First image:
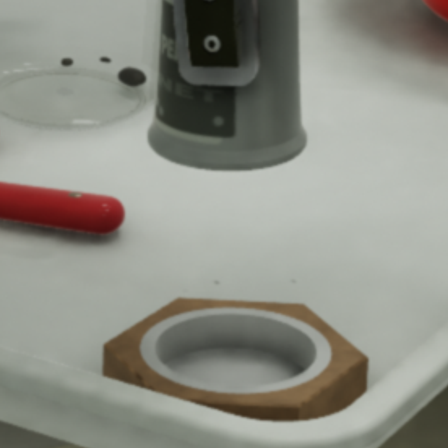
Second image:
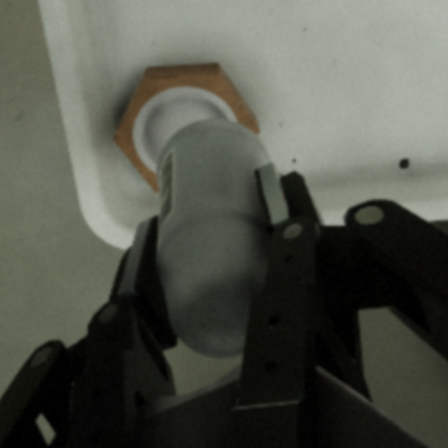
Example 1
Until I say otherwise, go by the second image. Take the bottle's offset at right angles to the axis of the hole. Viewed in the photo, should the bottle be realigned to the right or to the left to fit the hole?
Left

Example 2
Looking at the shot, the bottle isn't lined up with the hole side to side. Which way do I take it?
Left

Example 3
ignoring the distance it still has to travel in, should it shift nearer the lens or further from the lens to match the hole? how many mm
further from the lens, 14.9 mm

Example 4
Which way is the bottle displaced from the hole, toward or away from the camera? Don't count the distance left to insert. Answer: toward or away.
toward

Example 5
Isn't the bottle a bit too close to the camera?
Yes
